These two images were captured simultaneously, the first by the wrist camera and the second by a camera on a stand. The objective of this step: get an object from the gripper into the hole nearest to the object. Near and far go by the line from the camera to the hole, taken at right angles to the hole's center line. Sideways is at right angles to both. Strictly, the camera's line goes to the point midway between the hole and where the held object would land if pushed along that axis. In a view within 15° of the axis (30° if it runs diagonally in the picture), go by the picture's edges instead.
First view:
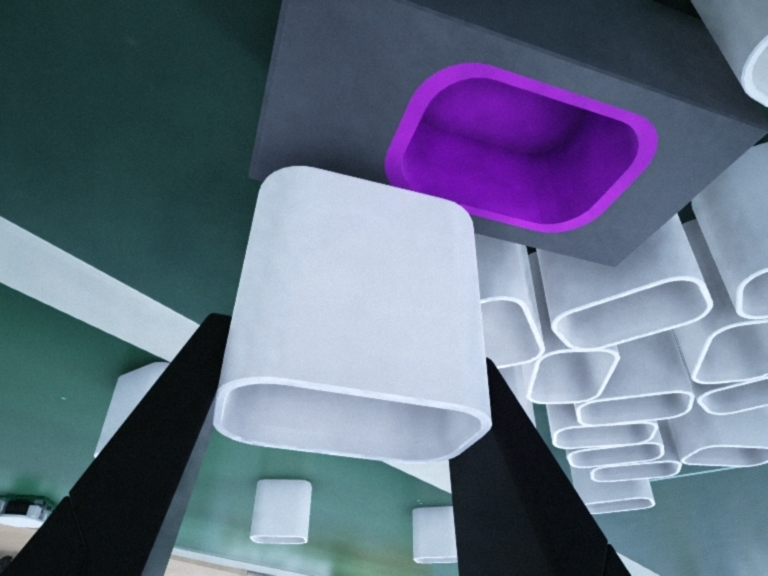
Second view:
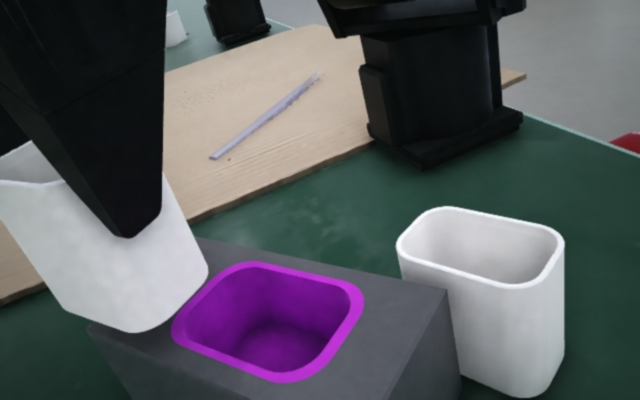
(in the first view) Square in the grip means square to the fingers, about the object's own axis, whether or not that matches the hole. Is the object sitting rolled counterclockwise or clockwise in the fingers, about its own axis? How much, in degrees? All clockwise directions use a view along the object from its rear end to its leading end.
clockwise, 1°

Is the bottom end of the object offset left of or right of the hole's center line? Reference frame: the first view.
left

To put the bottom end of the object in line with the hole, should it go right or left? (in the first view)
right

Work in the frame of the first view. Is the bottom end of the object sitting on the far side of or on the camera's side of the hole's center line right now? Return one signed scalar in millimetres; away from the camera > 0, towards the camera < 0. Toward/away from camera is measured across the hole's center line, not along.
0.5

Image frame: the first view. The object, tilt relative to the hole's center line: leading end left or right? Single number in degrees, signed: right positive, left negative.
1

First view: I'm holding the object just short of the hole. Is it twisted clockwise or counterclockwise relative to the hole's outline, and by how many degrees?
Counterclockwise, 2 degrees.

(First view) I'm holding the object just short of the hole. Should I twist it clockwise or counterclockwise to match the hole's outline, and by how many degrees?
Clockwise, 2 degrees.

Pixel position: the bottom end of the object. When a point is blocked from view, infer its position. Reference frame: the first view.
[362, 228]

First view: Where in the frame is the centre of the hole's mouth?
[517, 161]

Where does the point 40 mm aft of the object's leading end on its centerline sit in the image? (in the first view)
[351, 416]

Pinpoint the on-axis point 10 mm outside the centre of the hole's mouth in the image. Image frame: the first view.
[524, 195]

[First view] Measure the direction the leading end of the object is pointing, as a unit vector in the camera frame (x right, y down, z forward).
[0.02, -0.82, 0.58]

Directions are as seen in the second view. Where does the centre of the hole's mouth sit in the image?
[264, 312]

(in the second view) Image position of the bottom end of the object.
[135, 287]

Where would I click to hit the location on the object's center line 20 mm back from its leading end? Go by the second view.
[100, 228]

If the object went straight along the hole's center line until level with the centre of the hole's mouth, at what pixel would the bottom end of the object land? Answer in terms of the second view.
[157, 325]

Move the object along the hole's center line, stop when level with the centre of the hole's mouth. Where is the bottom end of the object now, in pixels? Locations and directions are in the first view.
[364, 177]

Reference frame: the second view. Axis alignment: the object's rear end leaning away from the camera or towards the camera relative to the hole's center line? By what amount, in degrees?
0°

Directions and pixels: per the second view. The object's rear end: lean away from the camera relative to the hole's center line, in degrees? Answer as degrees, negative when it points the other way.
0

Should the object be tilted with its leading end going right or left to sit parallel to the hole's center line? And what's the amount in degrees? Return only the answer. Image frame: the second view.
left, 1°
